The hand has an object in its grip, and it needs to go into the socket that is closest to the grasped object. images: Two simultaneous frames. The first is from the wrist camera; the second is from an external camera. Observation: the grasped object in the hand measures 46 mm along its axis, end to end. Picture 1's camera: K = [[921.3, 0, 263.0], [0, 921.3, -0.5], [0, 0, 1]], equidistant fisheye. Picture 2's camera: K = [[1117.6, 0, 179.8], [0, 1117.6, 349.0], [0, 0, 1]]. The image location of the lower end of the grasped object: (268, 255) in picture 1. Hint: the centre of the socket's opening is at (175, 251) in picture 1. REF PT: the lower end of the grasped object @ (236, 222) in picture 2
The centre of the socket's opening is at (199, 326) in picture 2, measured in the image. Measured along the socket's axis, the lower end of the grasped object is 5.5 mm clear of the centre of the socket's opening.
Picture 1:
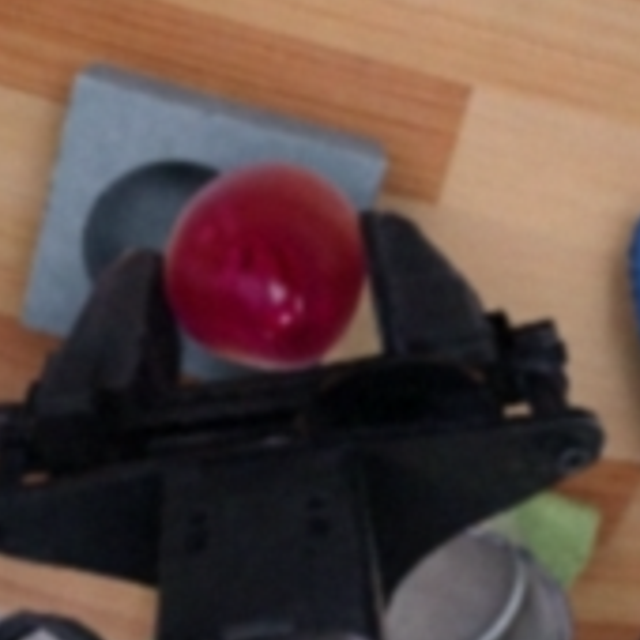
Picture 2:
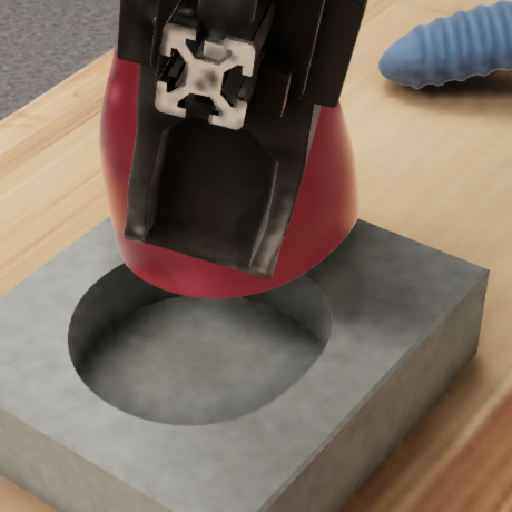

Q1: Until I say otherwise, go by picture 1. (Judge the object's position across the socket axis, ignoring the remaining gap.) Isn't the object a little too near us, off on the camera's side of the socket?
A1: Yes

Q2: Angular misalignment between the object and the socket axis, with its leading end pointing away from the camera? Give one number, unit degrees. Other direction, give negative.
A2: 6

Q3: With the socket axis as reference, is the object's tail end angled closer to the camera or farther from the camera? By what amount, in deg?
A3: 6 degrees closer

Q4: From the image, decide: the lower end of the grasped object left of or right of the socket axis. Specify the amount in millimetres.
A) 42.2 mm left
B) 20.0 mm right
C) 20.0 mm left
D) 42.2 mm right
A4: B

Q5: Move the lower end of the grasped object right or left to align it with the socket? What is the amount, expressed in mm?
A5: 20.0 mm left
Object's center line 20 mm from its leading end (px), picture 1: (265, 282)
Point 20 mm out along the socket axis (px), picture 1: (162, 285)
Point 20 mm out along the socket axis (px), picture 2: (191, 226)
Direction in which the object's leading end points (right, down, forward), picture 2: [0.15, 0.76, 0.63]
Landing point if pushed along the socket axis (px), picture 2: (237, 248)
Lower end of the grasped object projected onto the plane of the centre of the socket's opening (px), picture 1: (269, 247)
